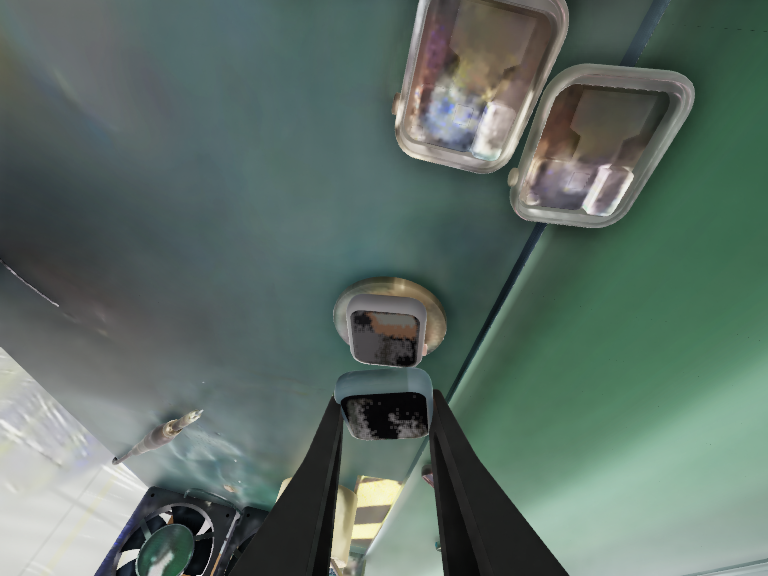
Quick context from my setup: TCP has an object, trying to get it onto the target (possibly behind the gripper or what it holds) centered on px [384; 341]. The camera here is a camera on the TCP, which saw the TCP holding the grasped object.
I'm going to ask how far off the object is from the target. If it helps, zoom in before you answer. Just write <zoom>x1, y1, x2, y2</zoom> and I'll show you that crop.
<zoom>320, 280, 540, 500</zoom>
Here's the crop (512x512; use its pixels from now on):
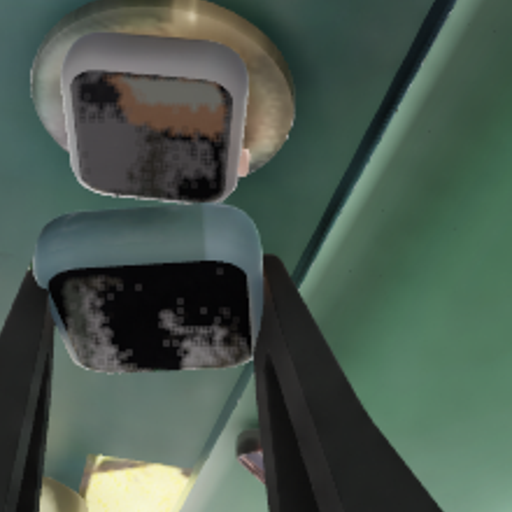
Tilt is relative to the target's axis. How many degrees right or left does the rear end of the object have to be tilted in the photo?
8° left.
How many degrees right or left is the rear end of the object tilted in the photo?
8° right.
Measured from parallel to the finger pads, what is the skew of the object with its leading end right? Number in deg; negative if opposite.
1
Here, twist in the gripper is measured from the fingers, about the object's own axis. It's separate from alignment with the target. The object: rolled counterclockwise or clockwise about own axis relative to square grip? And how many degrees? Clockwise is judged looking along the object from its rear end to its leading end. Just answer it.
counterclockwise, 10 degrees
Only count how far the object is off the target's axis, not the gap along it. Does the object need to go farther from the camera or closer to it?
Closer to the camera, by 3.2 mm.
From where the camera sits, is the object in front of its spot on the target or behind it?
behind
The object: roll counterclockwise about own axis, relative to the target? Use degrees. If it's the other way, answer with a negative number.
6
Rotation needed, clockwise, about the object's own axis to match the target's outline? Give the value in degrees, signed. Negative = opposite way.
6
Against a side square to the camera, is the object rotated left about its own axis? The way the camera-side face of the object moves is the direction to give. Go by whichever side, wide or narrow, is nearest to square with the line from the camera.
yes
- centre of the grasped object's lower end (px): (156, 274)
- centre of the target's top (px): (150, 144)
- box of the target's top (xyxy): [66, 70, 238, 207]
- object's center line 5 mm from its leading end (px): (156, 300)
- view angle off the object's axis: 61 degrees
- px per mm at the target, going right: 4.9
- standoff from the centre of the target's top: 26.4 mm
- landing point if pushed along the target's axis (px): (172, 157)
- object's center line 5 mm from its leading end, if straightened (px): (152, 300)
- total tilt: 8 degrees
